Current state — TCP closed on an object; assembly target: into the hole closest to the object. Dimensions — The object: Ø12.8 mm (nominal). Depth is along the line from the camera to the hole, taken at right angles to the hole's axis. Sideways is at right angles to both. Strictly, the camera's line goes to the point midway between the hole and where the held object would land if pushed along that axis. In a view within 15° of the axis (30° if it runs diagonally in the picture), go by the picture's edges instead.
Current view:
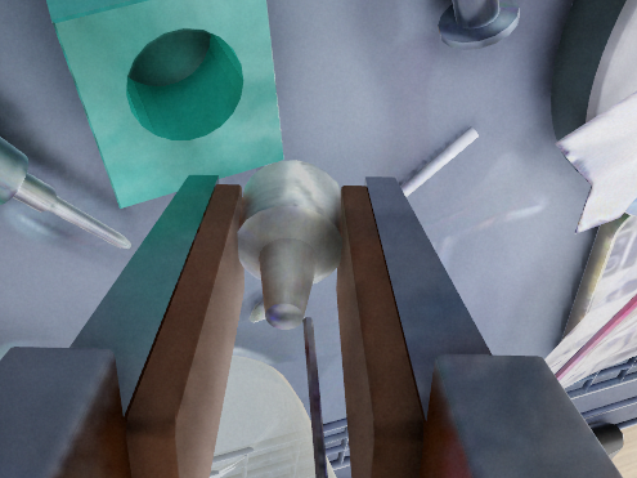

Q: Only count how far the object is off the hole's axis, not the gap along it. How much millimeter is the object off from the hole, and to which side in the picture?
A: 5 mm to the right

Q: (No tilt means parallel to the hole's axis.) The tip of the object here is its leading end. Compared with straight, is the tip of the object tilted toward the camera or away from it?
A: The tip is tilted 9.7° away from the camera.

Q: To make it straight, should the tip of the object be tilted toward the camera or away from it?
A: The tip should be tilted 9.7° toward the camera.

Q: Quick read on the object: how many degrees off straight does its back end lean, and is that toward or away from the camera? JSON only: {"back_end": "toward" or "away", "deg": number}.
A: {"back_end": "toward", "deg": 9.7}

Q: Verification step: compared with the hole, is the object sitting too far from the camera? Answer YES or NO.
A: YES

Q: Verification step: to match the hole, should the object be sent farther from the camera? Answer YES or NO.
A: NO

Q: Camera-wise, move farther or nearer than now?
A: Nearer

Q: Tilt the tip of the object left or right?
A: Left

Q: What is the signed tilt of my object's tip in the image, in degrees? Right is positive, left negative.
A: 21.1°

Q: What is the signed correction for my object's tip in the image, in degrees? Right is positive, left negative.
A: -21.1°
